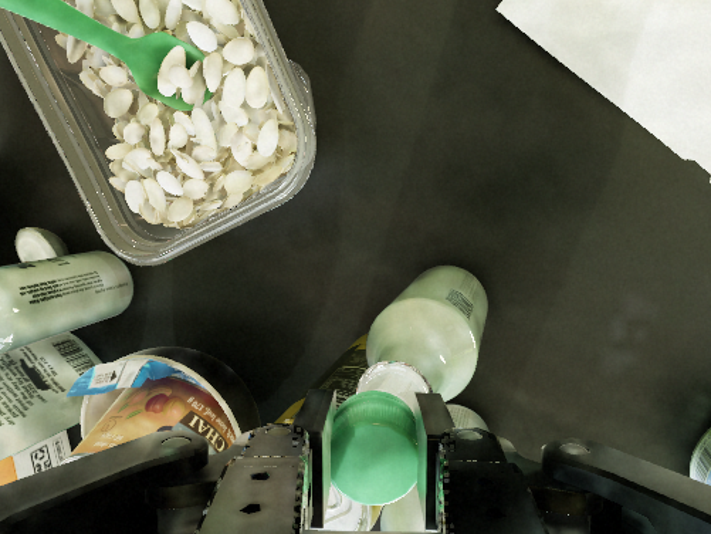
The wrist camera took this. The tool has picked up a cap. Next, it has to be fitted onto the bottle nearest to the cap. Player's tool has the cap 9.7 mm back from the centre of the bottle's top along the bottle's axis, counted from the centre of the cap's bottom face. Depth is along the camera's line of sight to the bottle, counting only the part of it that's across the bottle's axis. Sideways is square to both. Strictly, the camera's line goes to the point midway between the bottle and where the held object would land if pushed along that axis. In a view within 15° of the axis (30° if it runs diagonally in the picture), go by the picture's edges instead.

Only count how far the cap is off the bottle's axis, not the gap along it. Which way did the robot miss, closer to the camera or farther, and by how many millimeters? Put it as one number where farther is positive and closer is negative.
-1 mm
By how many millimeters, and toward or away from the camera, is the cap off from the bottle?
1 mm toward the camera.
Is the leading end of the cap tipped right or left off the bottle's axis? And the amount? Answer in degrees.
Left, 13.4°
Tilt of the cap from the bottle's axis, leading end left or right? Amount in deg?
Left, 13.4°
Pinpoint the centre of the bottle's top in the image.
(382, 420)
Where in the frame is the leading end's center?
(374, 430)
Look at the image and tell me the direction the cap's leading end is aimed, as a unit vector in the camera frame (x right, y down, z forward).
[0.01, -0.26, 0.97]
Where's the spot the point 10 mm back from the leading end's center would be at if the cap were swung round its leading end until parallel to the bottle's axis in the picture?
(364, 447)
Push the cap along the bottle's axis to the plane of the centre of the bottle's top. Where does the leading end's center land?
(382, 415)
